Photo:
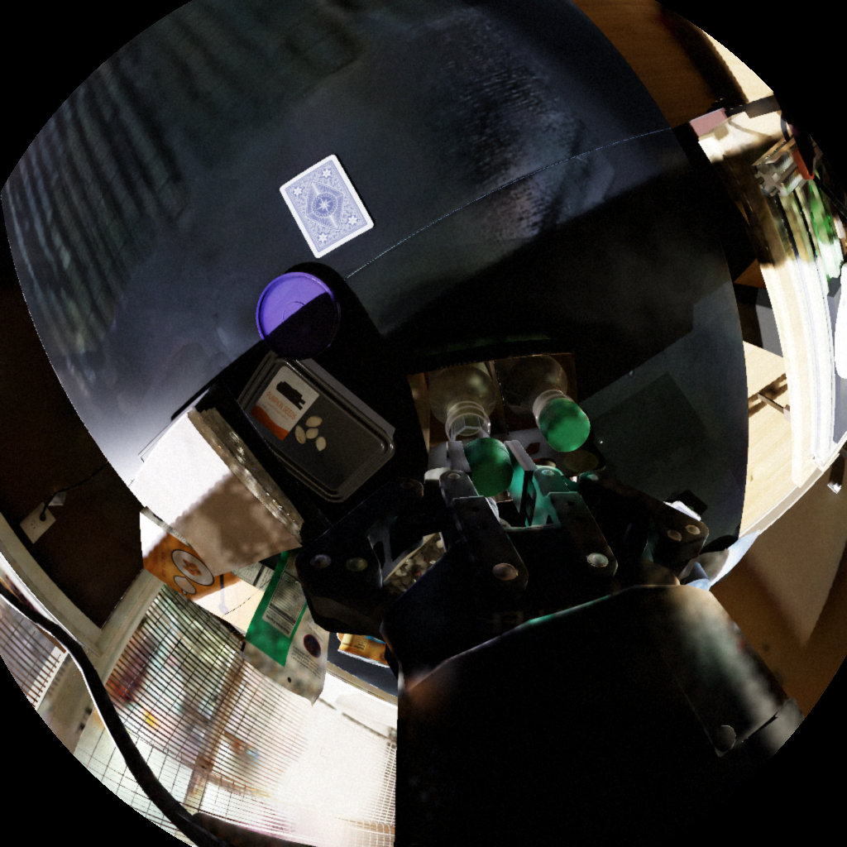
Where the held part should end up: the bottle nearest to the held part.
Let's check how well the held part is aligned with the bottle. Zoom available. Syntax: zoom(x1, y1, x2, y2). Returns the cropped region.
zoom(420, 390, 530, 500)
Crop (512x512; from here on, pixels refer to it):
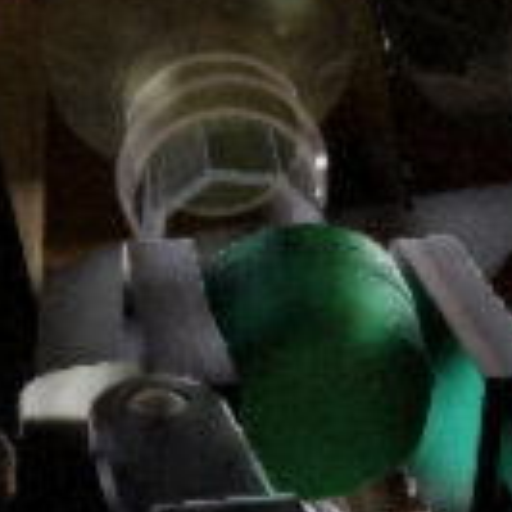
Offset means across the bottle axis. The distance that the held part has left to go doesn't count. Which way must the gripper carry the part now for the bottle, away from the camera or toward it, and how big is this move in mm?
Toward the camera, 6.6 mm.
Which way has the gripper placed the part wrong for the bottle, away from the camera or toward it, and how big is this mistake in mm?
Away from the camera, 6.6 mm.
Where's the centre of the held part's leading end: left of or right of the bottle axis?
right
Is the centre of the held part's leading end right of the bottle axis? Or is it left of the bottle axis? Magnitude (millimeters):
5.0 mm right
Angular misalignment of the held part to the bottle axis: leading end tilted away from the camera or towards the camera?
towards
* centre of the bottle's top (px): x=236, y=250
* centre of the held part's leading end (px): x=294, y=312
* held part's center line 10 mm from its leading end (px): x=308, y=373
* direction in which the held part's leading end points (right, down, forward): [-0.01, -0.56, 0.83]
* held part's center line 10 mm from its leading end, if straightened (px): x=304, y=362
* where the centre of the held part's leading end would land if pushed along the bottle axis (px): x=289, y=291
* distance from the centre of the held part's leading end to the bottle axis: 8.2 mm
